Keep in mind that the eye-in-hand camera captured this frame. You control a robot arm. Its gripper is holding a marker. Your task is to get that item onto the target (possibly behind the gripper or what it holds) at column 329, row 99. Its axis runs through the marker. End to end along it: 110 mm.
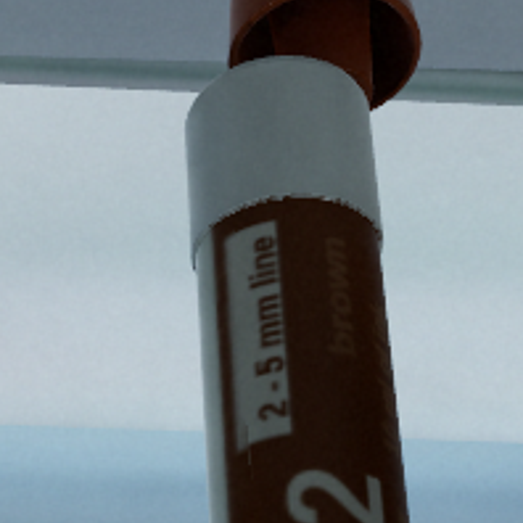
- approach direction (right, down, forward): [0.02, -0.85, 0.53]
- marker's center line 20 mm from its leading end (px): (290, 282)
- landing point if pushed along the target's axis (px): (274, 106)
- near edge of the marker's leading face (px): (266, 52)
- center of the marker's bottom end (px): (275, 114)
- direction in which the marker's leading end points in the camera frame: [0.02, -0.88, 0.48]
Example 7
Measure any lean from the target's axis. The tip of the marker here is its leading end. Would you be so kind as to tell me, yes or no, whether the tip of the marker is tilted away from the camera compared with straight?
No
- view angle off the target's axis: 46 degrees
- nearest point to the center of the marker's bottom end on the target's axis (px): (330, 106)
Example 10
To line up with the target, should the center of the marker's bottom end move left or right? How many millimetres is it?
5.3 mm right
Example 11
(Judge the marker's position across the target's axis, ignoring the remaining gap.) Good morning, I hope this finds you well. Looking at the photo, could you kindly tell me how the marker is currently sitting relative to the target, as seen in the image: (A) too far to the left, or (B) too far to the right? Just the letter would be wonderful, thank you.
A
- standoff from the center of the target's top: 1.0 mm
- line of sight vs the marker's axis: 50 degrees
